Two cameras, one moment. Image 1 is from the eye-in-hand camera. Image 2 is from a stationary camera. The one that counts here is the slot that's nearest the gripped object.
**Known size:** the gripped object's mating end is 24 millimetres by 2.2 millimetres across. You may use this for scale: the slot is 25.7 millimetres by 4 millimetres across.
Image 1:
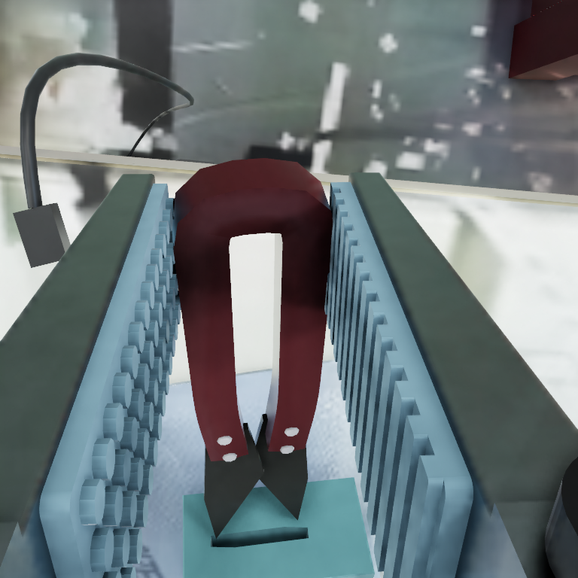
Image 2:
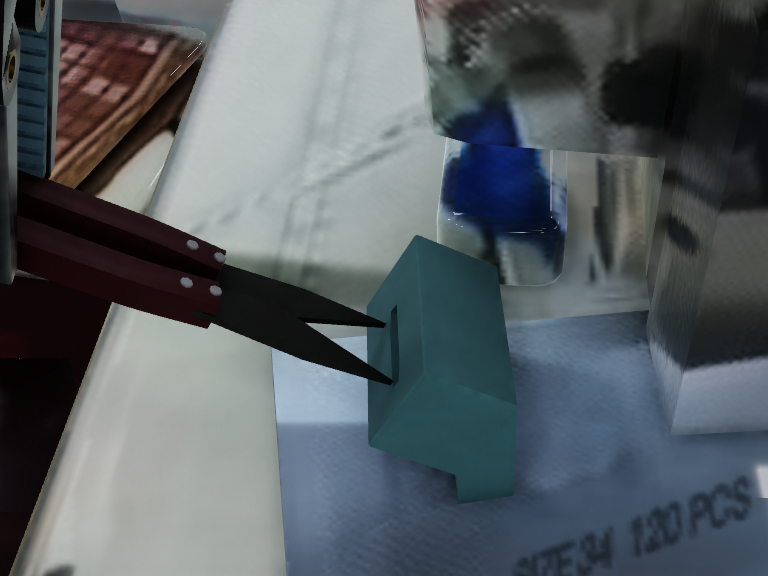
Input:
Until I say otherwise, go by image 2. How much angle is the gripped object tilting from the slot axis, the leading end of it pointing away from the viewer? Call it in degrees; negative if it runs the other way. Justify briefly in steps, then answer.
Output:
If it were straight, the gripped object would be seen about 70° from end-on
It's seen about 71° from end-on
Its rear end leans 71 - 70 = 1° away from the viewer, so its leading end points toward the viewer
So: -1
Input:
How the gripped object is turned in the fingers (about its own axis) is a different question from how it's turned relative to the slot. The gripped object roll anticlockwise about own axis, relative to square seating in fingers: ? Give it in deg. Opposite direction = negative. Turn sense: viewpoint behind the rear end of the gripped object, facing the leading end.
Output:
11
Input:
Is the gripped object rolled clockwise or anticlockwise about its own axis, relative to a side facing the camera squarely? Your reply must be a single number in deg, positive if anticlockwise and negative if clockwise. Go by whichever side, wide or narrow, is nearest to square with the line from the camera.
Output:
-33
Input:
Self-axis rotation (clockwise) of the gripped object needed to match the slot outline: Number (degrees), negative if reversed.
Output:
7
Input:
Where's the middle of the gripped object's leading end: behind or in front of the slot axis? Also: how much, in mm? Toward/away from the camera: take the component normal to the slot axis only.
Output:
behind, 1.4 mm
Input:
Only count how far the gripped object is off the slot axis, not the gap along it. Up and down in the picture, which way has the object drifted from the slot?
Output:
Down
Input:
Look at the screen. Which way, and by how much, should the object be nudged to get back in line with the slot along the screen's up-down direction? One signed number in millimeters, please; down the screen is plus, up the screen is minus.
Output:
-2.4 mm
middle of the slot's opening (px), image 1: (259, 537)
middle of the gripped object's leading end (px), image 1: (257, 526)
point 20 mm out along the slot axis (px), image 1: (259, 501)
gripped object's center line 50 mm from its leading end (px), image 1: (255, 420)
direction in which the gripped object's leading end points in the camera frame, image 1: [-0.03, 0.71, 0.70]
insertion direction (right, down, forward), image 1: [-0.02, 0.71, 0.71]
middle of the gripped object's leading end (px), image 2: (388, 353)
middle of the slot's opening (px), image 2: (394, 345)
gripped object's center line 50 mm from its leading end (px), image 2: (189, 281)
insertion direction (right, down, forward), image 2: [0.89, 0.34, 0.32]
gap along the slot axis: 0.2 mm
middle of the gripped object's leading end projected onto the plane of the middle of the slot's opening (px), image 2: (389, 353)
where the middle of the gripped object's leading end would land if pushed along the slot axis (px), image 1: (257, 527)
